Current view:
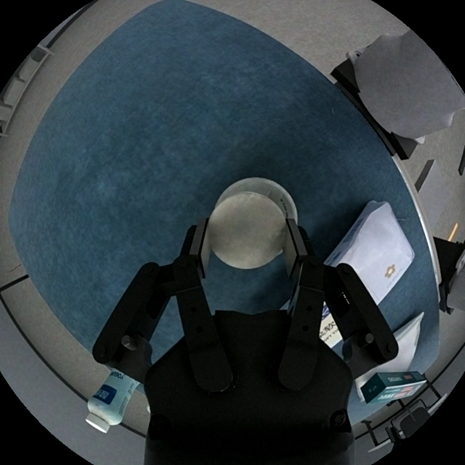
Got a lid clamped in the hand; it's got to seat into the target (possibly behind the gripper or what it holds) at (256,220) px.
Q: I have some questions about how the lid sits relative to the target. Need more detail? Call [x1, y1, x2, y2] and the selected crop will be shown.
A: [120, 140, 310, 330]
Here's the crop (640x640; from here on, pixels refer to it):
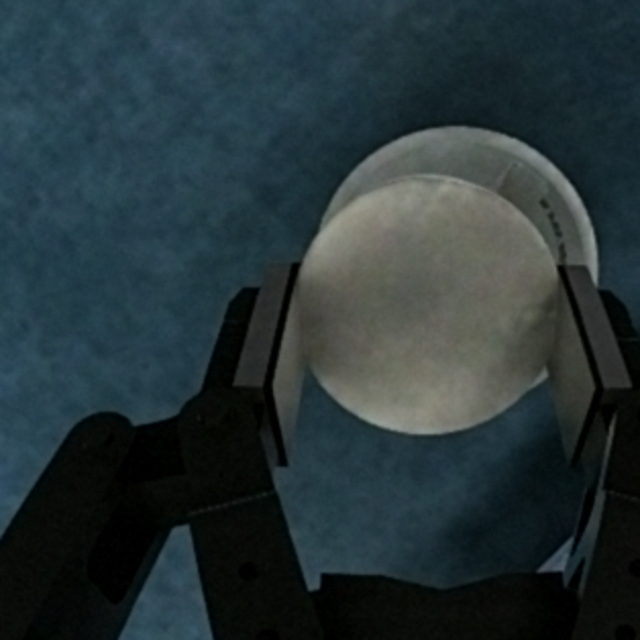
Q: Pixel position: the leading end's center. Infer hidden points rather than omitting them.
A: x=425, y=290
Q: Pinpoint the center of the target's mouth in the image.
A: x=458, y=273
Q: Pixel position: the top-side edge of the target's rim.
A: x=459, y=137
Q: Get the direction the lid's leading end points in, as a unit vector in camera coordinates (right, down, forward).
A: [0.03, -0.29, 0.96]
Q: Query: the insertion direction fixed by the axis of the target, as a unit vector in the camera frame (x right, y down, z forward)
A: [0.04, -0.18, 0.98]
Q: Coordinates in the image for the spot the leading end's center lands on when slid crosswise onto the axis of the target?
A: x=464, y=280
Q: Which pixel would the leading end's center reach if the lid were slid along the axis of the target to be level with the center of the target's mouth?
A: x=423, y=281
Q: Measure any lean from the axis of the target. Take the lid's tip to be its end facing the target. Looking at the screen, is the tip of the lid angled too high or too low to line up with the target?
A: Too high
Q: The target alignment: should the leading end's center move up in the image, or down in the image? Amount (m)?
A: Up, 0.0022 m
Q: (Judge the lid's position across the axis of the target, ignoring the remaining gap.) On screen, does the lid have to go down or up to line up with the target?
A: Up
